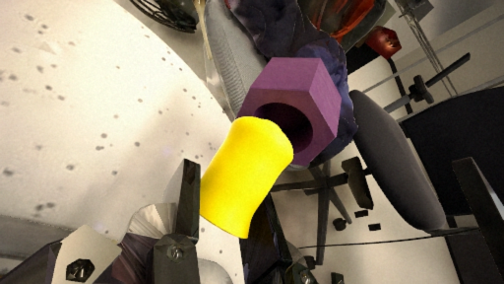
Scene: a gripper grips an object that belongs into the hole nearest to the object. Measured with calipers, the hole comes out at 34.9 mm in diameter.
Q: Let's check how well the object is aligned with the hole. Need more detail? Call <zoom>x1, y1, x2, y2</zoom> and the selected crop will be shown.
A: <zoom>170, 0, 440, 270</zoom>
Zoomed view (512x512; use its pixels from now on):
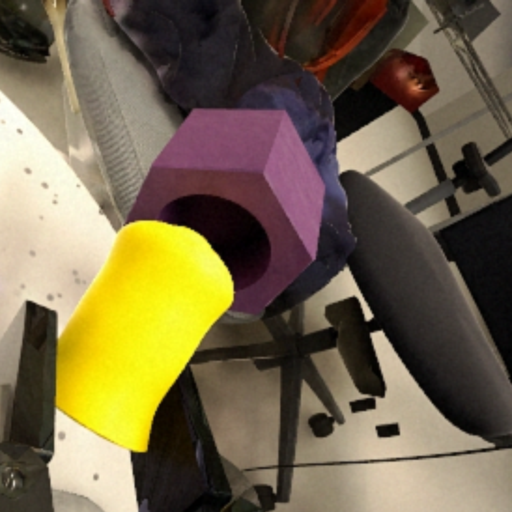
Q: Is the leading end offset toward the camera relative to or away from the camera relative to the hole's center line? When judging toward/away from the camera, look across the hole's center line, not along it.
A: Toward
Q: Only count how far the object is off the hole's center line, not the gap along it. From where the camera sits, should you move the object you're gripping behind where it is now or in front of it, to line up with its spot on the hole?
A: Behind
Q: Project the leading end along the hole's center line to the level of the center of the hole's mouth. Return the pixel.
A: [205, 212]
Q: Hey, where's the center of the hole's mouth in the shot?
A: [208, 247]
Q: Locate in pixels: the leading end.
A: [194, 235]
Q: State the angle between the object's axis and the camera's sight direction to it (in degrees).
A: 73
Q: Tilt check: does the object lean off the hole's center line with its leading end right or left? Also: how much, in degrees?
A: 8° right
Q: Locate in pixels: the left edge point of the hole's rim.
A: [153, 222]
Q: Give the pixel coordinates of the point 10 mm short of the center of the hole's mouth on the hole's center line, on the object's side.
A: [199, 269]
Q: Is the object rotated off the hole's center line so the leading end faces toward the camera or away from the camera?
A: Toward
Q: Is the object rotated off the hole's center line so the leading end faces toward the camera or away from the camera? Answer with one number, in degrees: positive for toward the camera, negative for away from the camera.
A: 33
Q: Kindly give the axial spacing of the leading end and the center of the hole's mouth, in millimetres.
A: 10.9
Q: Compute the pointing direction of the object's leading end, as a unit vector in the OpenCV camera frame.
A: [0.53, -0.82, 0.19]
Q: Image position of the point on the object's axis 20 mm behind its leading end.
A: [152, 302]
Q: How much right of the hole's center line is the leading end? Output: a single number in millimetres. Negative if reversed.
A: -4.8
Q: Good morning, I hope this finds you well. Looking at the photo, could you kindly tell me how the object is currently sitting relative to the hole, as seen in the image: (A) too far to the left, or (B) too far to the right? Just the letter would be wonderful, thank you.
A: A
